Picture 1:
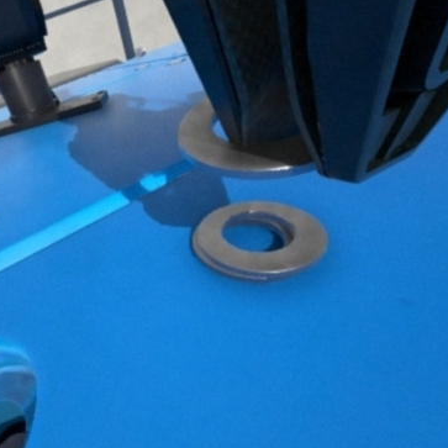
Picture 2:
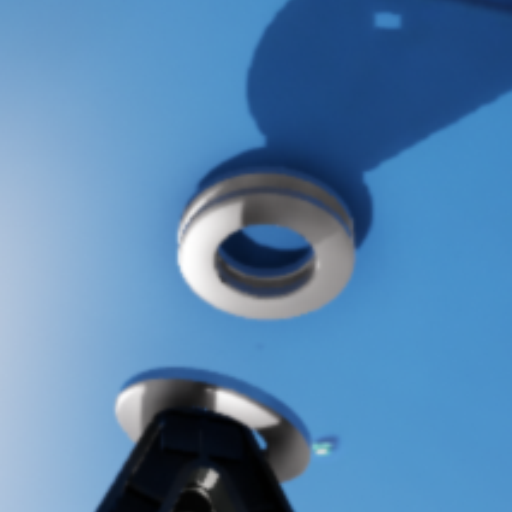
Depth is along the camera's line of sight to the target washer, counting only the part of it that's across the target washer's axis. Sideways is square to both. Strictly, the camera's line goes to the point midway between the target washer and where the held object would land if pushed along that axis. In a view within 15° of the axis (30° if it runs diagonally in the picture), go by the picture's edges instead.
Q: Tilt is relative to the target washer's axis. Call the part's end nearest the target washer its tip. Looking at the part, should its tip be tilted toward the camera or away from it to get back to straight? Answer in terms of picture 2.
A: away

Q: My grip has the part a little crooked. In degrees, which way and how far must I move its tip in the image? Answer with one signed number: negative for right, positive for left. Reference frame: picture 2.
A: 11°

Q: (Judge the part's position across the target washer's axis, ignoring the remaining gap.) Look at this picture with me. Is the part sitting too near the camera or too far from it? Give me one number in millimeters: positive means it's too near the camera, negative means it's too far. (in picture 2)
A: -3.5 mm

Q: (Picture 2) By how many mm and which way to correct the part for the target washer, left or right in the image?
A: 6.7 mm right

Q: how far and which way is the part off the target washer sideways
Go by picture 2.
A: 6.7 mm left

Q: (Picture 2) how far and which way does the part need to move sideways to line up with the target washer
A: 6.7 mm right
